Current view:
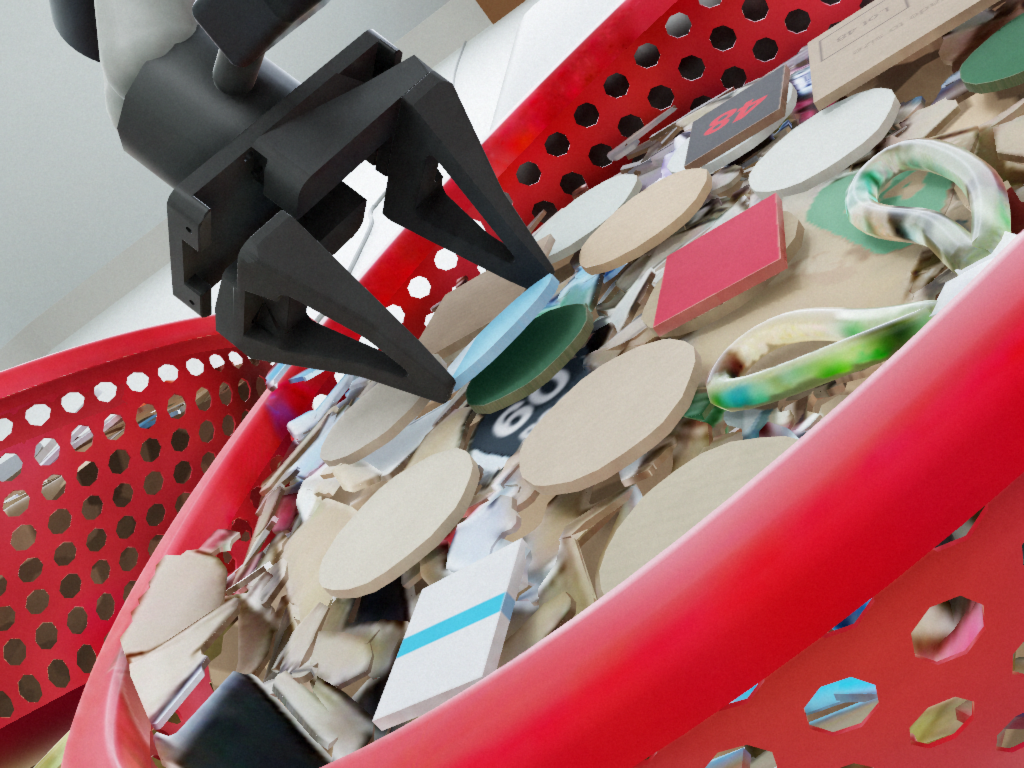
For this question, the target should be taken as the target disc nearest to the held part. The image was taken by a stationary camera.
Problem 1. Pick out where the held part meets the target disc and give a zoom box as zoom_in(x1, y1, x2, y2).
zoom_in(390, 270, 620, 500)
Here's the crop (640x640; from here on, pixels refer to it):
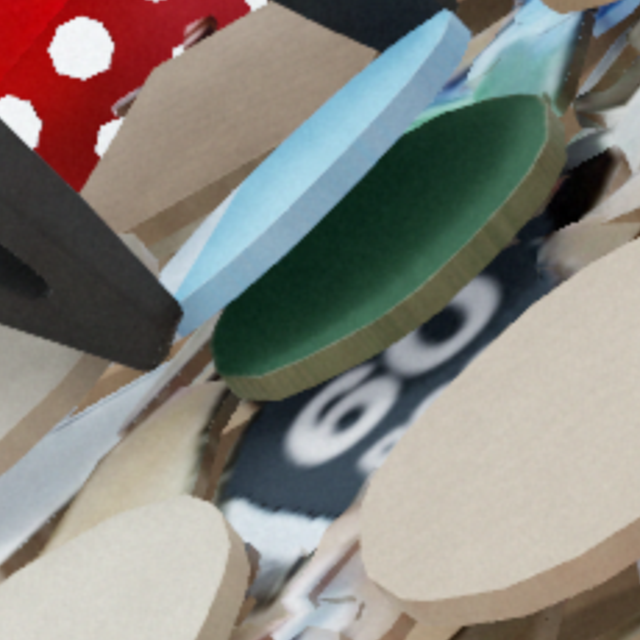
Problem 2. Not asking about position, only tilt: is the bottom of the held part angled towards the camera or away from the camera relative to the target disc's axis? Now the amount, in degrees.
towards, 10°
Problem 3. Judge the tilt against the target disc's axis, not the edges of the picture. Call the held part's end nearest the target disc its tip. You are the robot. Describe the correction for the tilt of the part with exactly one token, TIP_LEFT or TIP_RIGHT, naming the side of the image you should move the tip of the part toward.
TIP_LEFT
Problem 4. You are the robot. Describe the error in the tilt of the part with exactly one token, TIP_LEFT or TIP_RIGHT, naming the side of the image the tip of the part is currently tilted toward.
TIP_RIGHT
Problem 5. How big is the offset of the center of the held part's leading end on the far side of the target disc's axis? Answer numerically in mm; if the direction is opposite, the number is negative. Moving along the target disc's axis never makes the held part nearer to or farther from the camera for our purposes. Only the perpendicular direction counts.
9.1
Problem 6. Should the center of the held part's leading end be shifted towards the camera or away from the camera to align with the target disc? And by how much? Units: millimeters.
towards, 9.1 mm
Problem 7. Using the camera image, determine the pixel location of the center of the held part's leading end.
(307, 191)
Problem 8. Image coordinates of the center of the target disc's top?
(372, 234)
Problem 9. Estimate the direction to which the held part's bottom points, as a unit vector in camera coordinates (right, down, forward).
[0.69, 0.71, 0.15]
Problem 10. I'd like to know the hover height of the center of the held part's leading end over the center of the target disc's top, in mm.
6.6 mm
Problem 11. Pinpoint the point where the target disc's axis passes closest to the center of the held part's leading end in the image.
(339, 193)
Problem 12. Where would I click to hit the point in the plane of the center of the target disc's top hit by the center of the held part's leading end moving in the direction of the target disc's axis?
(339, 231)
